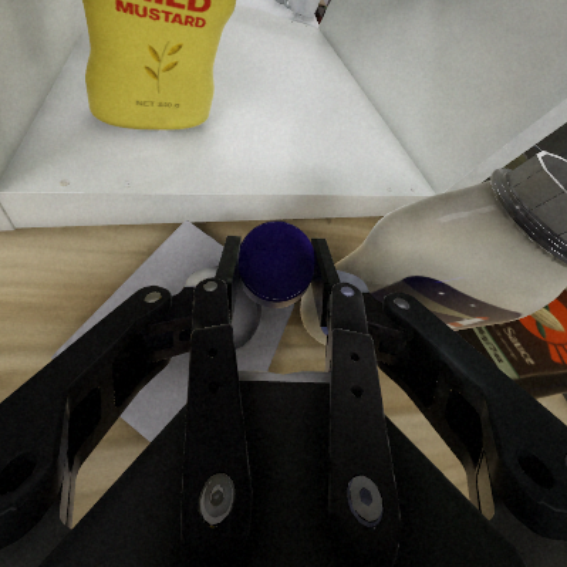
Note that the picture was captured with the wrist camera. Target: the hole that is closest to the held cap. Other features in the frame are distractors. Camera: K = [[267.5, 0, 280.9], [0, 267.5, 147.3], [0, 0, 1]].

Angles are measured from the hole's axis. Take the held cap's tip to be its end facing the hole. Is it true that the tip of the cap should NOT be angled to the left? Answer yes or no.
no
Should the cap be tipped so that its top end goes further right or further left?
right
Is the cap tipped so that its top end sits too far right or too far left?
left
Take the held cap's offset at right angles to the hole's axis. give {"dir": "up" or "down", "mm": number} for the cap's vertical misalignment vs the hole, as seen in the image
{"dir": "up", "mm": 12}
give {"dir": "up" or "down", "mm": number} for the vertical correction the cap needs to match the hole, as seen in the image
{"dir": "down", "mm": 12}
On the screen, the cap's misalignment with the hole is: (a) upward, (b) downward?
(a) upward
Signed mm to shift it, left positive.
15 mm
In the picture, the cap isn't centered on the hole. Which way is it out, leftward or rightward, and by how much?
Rightward, 15 mm
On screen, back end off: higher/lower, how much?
Lower, 6°
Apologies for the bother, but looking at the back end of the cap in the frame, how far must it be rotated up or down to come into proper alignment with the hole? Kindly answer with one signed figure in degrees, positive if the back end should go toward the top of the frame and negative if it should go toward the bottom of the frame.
+6°
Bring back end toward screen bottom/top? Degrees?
Toward screen top, 6°
